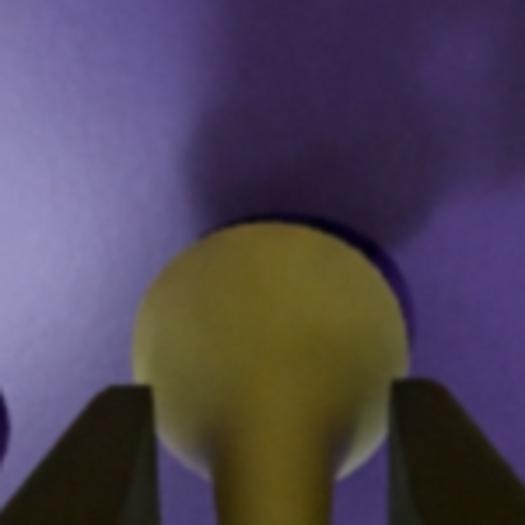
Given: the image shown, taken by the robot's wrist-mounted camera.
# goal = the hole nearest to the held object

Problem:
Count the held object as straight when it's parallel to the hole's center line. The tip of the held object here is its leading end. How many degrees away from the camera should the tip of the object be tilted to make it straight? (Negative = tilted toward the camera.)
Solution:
-2.6°
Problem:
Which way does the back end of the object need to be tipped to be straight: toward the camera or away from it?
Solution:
The back end needs to be tipped away from the camera.
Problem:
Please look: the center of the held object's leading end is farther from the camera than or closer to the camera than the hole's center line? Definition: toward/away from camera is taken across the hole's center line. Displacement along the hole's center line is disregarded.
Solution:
Closer
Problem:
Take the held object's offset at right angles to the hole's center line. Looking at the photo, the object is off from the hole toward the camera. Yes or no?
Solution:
Yes
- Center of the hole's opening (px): (283, 324)
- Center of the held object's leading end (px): (269, 336)
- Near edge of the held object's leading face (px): (268, 218)
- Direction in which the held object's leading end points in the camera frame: [-0.02, -0.38, 0.93]
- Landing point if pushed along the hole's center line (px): (269, 257)
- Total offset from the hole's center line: 6 mm
